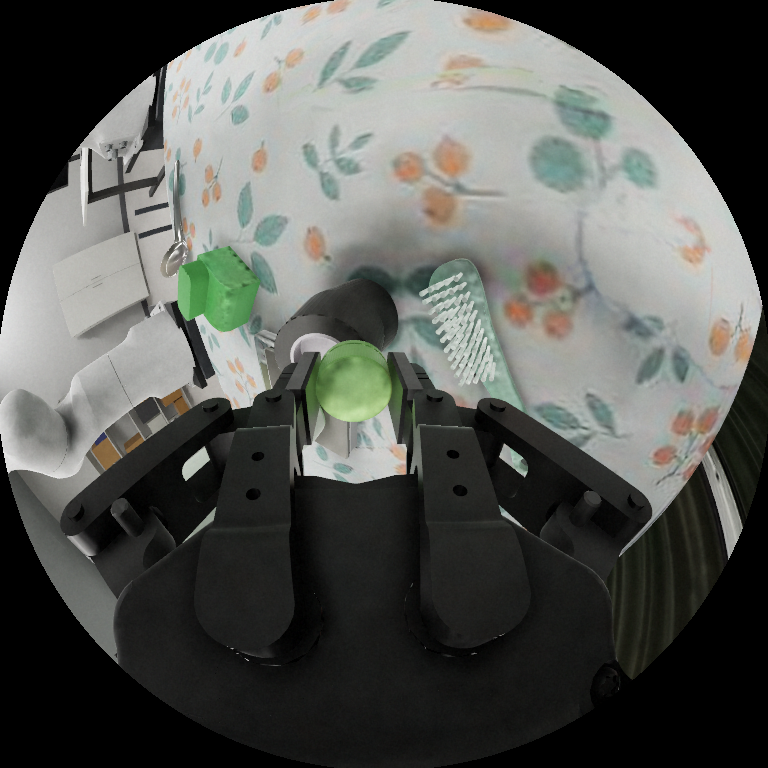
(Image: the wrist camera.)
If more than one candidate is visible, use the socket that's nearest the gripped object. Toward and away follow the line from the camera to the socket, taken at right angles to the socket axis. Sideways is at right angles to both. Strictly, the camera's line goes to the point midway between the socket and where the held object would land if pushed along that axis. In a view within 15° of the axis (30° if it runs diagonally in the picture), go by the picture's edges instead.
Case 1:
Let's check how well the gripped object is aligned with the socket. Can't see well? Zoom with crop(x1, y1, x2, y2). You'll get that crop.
crop(220, 240, 470, 490)
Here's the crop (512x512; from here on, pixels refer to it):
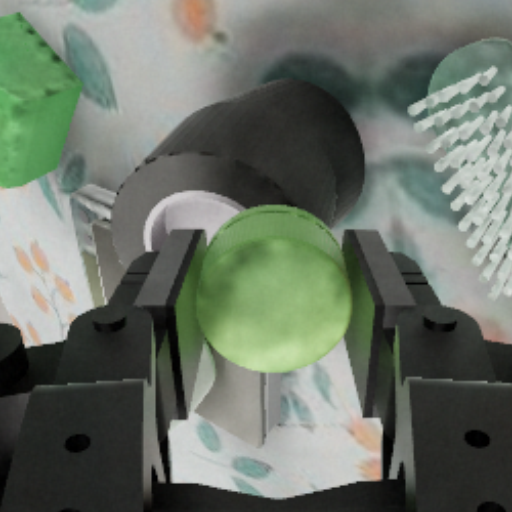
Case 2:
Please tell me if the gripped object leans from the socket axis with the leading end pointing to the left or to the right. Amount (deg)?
8° left
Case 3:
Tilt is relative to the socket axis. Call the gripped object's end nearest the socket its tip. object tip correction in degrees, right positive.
8
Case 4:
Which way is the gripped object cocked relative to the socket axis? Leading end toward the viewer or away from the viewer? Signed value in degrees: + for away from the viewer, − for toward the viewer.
+16
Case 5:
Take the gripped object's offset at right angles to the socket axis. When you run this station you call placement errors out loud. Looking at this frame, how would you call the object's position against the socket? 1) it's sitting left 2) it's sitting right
2
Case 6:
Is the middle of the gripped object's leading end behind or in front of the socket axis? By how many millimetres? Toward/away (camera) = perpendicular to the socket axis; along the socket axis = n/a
18.6 mm in front
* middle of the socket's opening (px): (207, 252)
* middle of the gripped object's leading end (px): (273, 271)
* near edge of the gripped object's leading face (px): (303, 209)
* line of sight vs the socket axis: 41°
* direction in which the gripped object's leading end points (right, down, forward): [-0.11, -0.48, 0.87]
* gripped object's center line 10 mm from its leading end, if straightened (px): (262, 301)
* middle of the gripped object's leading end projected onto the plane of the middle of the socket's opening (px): (291, 227)
